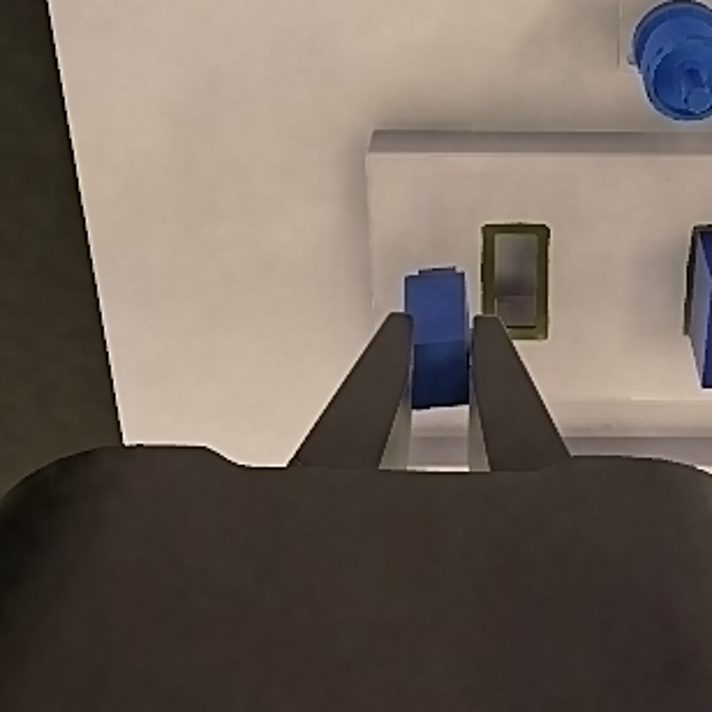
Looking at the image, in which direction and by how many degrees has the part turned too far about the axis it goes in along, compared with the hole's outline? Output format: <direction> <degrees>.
counterclockwise 6

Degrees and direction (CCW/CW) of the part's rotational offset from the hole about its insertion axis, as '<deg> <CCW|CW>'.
6 CCW

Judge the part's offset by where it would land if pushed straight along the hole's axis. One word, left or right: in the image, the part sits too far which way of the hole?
left

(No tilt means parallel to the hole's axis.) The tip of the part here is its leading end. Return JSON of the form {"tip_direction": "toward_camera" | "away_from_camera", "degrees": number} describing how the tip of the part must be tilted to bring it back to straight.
{"tip_direction": "toward_camera", "degrees": 17}

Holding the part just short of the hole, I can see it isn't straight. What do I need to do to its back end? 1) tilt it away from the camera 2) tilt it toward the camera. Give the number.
1

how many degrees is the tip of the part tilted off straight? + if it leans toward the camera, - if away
-17°

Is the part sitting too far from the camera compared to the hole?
Yes

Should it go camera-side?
Yes.

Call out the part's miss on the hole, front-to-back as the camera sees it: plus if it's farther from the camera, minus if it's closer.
+2.4 mm

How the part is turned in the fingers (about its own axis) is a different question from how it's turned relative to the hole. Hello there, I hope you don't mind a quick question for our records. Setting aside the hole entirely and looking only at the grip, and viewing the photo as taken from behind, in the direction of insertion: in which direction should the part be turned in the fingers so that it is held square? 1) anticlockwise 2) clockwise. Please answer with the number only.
2
